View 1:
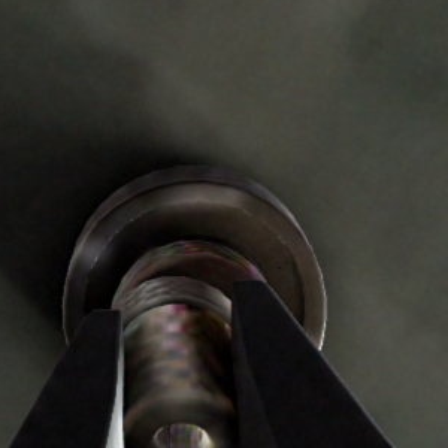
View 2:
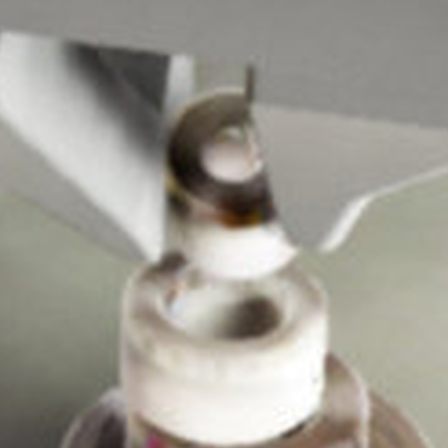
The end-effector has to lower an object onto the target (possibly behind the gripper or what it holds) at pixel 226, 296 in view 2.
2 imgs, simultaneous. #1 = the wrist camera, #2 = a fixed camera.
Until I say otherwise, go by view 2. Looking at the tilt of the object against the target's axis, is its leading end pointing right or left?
Right

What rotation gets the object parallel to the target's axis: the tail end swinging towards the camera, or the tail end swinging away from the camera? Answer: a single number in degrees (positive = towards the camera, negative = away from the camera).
-26.0

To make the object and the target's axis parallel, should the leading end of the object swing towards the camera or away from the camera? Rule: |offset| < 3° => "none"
Towards

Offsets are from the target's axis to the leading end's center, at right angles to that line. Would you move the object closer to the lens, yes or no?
Yes

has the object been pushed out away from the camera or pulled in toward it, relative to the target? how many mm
pushed out away from the camera, 5 mm

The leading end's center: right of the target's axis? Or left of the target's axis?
Right
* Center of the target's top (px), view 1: (176, 377)
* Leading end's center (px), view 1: (177, 343)
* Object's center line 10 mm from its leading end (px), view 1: (181, 425)
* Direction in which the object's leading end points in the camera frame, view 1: [-0.01, -0.45, 0.89]
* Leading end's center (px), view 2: (239, 219)
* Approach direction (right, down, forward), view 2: [-0.09, 0.82, 0.56]
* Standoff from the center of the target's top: 4 mm
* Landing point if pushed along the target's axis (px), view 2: (237, 261)
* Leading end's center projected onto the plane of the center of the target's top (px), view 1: (176, 330)

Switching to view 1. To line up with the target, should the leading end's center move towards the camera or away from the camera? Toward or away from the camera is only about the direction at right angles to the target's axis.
Away

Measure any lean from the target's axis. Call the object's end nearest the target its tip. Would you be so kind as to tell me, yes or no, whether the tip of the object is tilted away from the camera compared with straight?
No

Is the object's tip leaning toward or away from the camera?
It's leaning toward the camera.
